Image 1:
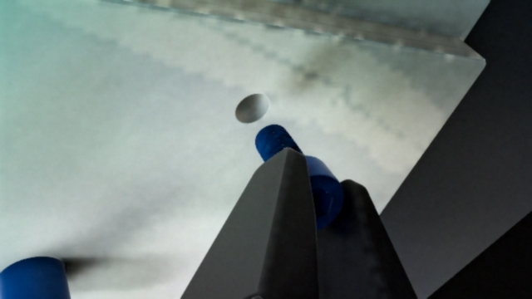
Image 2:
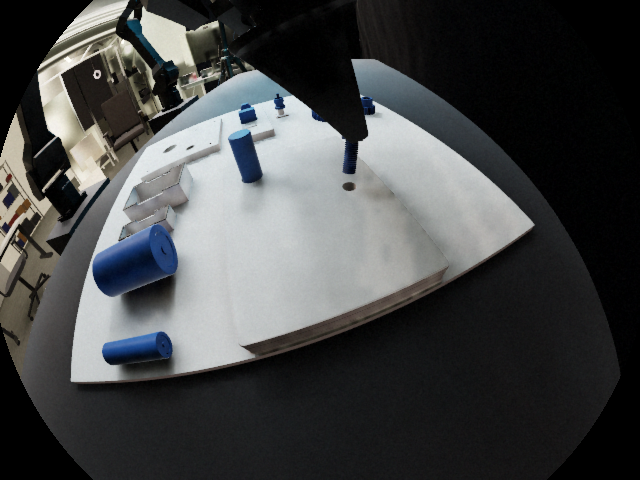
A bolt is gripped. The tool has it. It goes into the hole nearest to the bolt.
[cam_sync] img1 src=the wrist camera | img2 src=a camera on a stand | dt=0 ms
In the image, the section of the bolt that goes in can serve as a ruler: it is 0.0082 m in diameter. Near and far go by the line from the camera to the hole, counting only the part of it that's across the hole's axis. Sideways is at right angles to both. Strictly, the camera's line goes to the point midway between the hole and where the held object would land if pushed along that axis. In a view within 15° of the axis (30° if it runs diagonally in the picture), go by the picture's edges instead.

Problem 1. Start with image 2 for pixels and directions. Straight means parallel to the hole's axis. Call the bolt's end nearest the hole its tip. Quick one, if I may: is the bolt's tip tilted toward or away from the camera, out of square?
Toward

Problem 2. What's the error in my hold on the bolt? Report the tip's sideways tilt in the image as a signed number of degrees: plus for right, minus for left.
-6.8°
